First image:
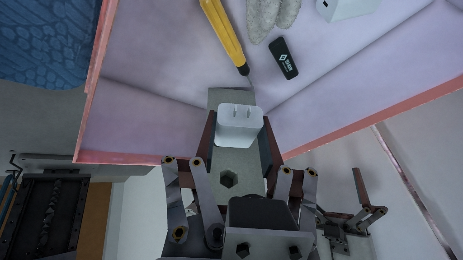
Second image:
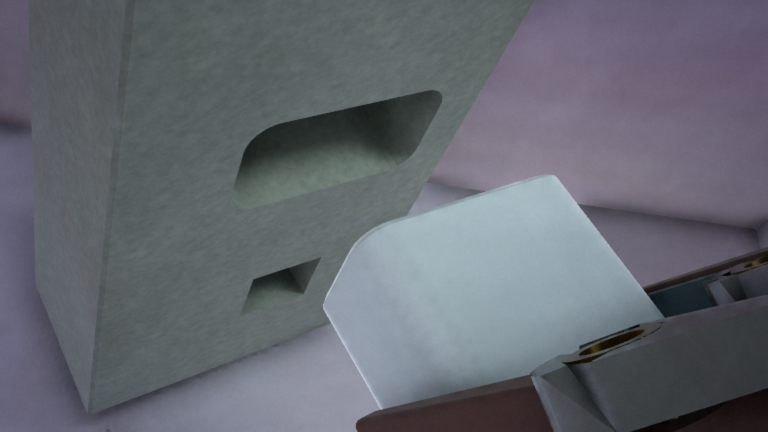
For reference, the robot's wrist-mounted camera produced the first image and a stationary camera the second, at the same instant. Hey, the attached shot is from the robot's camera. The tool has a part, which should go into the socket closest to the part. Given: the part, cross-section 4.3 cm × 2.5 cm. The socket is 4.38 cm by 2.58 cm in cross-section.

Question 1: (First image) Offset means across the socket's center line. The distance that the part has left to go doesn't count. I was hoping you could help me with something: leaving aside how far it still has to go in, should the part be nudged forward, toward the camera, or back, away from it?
back
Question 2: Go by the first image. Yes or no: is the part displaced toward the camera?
Yes
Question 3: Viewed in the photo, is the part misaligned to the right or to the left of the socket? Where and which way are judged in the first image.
Right
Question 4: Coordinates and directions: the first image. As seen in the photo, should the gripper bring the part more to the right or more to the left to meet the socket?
It should bring it more to the left.
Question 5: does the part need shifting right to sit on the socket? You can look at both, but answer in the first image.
no
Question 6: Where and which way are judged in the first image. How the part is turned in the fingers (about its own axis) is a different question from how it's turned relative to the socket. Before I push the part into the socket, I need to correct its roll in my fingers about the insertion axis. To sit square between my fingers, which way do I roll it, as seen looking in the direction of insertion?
Clockwise
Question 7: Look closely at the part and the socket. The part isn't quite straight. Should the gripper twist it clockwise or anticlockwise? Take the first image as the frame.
anticlockwise
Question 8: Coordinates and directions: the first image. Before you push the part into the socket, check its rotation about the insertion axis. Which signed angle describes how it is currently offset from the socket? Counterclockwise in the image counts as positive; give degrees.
-2°
